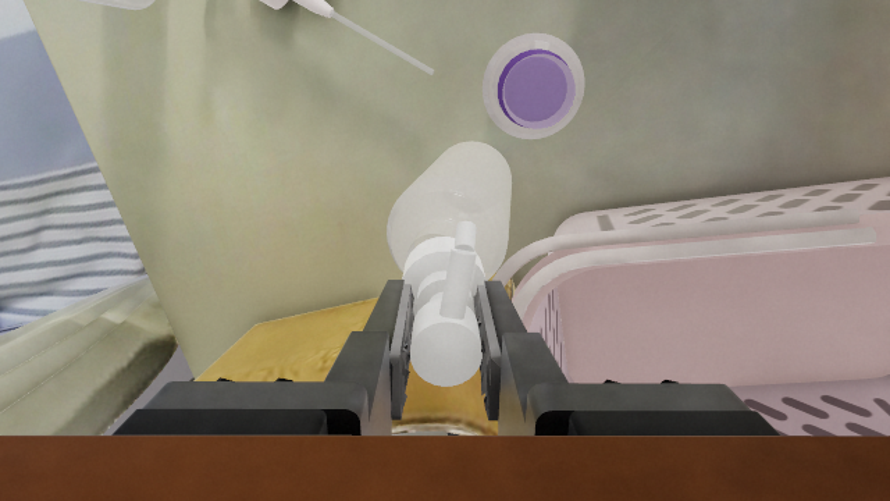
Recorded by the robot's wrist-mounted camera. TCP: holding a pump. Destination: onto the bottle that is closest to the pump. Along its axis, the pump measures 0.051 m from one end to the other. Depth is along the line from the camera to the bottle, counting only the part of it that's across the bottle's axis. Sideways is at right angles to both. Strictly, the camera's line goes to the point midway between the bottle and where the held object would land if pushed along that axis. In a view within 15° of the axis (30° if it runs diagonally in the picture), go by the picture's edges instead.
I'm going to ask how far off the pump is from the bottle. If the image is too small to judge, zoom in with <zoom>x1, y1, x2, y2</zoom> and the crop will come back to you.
<zoom>350, 190, 560, 400</zoom>
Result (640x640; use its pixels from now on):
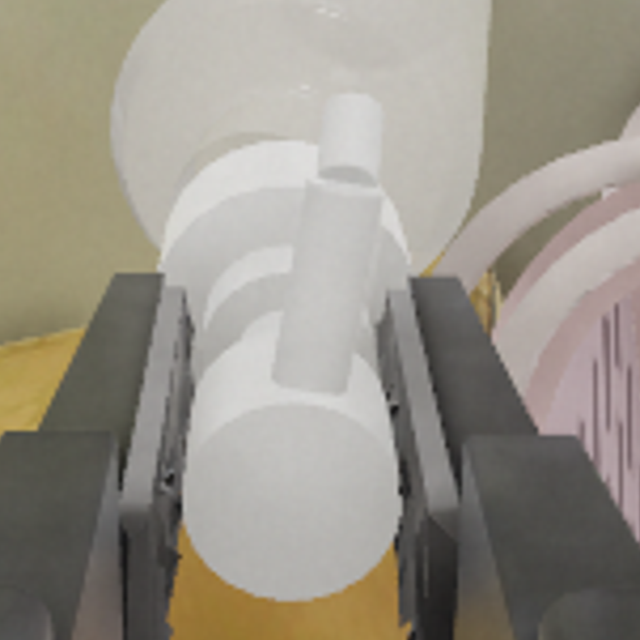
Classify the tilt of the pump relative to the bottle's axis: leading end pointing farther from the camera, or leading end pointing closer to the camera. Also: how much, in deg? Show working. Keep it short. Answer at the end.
Leading end at (283, 257)
50 mm back along its center line: (299, 478)
If it were straight, that would be at (183, 520)
The difference has a component of 77.4 px closer to the camera
At about 12.19 px/mm, that's 77.4 / 12.19 = 6.3 mm
Its rear end leans asin(6.3 / 50) = 7° that way, so its leading end points farther from the camera
Answer: farther, 7°
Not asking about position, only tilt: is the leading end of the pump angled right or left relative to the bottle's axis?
left
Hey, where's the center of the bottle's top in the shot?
(277, 176)
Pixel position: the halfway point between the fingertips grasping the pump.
(285, 362)
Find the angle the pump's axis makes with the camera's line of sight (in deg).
18°
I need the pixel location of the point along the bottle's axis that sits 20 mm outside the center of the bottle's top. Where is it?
(248, 241)
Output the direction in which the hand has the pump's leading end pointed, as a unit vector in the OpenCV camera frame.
[-0.02, -0.26, 0.96]
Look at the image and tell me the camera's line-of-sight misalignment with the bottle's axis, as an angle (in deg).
21°
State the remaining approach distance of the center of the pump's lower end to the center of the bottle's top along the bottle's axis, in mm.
18.2 mm
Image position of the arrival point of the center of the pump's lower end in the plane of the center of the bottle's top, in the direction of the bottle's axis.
(306, 197)
